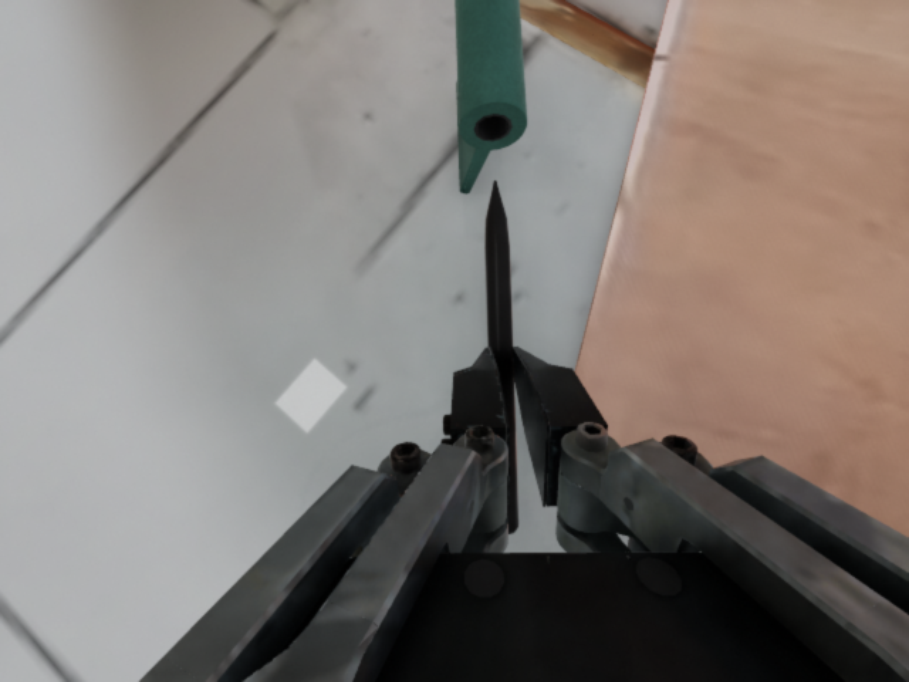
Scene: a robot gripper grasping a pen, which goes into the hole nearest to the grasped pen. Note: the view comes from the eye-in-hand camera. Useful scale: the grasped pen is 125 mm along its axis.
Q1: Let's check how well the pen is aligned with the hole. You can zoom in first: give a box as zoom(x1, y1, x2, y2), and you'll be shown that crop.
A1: zoom(390, 60, 610, 280)
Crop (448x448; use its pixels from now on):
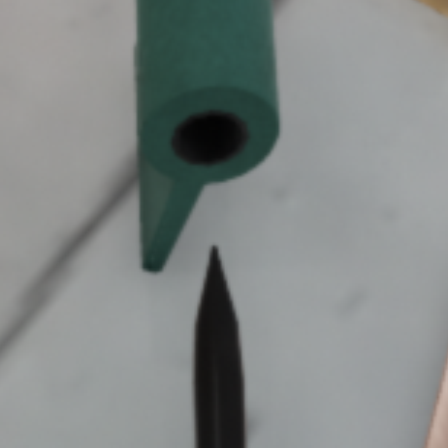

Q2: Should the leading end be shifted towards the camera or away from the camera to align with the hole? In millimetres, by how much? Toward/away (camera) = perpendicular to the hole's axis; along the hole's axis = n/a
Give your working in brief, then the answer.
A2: Leading end at [214, 246], hole at [209, 139]
Gap along the axis ≈ 22.6 mm
Pushed straight in, it lands at [208, 132]
Its miss has a component of 6.8 px towards the camera
Scale that way ≈ 3.91 px/mm
Offset = 6.8 / 3.91 = 1.7 mm
So: away, 1.7 mm

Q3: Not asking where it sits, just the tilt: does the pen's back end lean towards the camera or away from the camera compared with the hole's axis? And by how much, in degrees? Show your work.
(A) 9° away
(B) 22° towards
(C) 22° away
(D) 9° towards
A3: If it were straight, the pen would be seen about 58° from end-on
It's seen about 67° from end-on
Its back end leans 67 - 58 = 9° away from the camera, so its leading end points towards the camera
So: A

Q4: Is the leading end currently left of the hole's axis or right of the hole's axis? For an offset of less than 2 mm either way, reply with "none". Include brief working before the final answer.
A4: Leading end at [214, 246], hole at [209, 139]
Gap along the axis ≈ 22.6 mm
Pushed straight in, it lands at [208, 132]
Its miss has a component of 1.0 px left
Scale that way ≈ 5.56 px/mm
Offset = 1.0 / 5.56 = 0.2 mm
So: none
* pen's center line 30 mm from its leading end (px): [219, 415]
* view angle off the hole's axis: 52°
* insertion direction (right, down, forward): [-0.03, -0.99, 0.16]
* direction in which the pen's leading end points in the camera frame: [-0.03, -1.00, 0.01]
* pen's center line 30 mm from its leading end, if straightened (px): [222, 407]
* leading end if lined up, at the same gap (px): [215, 252]
